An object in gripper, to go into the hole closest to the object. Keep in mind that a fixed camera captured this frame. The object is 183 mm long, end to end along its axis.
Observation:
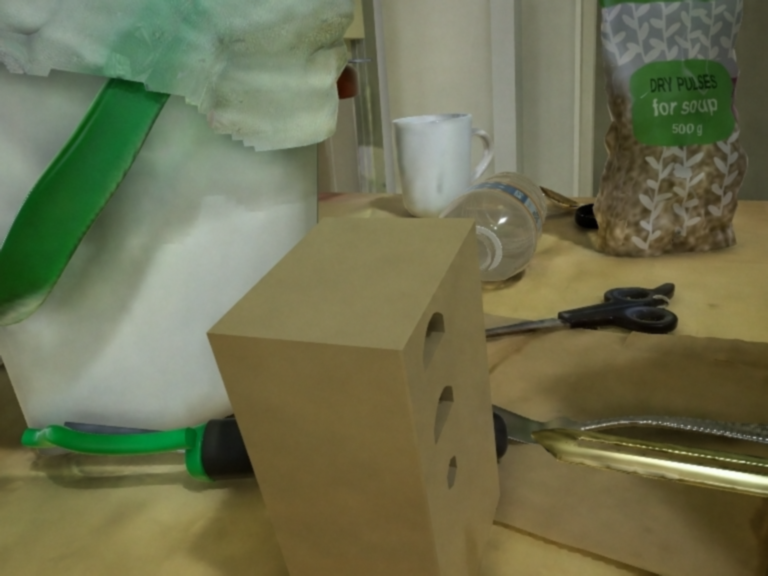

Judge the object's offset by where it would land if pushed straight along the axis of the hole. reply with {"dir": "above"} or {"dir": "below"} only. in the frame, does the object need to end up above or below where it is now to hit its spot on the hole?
{"dir": "above"}
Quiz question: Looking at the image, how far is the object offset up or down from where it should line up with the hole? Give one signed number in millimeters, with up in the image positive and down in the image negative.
-3.2 mm
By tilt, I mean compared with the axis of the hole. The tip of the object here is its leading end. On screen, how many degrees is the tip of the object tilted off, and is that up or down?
4°, up
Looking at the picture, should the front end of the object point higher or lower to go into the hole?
lower
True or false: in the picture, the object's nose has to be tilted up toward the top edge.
False
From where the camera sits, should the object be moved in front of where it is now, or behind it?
in front
